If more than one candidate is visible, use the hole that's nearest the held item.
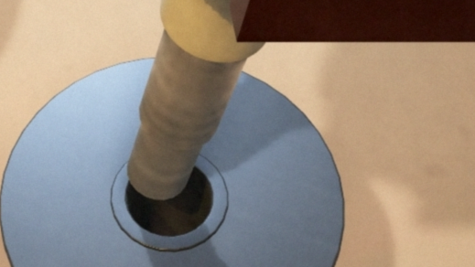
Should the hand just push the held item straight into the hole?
Not yet. Tilt the held item's back end 11° left, pivoting on its lower end. Shift the held item 2 mm right and 3 mm to the near side. Then slide it straight in.
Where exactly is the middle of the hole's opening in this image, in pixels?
(169, 196)
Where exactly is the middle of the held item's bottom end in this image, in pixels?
(156, 175)
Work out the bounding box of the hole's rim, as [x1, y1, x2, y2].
[126, 159, 212, 235]
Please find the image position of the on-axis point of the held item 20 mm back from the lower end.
(179, 111)
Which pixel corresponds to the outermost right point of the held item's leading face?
(187, 177)
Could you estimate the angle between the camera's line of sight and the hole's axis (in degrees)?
28°
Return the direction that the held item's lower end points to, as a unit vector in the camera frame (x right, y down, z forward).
[-0.09, 0.57, 0.82]
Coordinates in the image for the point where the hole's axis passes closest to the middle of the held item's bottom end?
(169, 192)
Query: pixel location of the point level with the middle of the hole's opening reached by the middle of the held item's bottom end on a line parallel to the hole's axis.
(156, 179)
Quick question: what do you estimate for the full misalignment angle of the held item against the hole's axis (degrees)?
11°
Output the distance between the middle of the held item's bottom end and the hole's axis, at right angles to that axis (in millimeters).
4 mm
